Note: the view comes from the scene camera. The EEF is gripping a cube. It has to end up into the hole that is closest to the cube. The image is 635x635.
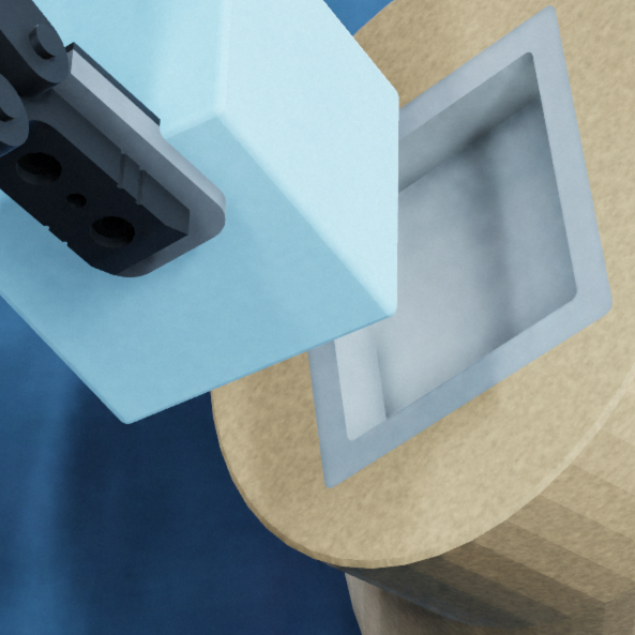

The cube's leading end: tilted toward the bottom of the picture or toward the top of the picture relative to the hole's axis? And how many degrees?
17° down
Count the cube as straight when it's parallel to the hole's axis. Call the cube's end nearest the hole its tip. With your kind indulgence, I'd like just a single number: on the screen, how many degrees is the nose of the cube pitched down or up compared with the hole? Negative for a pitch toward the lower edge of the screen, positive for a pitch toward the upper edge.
-17°
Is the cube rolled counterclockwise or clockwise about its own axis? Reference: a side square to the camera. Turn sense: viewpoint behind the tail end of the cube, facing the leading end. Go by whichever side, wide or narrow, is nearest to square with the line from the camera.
clockwise
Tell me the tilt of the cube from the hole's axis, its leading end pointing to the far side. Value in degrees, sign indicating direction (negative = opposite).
0
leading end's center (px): (265, 258)
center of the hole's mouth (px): (440, 245)
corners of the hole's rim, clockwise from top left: (315, 198), (531, 48), (578, 296), (348, 443)
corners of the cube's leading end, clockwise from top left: (143, 205), (401, 92), (399, 316), (124, 429)
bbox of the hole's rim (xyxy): [315, 48, 578, 443]
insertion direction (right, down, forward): [0.69, 0.39, 0.60]
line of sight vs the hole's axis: 50°
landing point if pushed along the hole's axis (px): (408, 331)
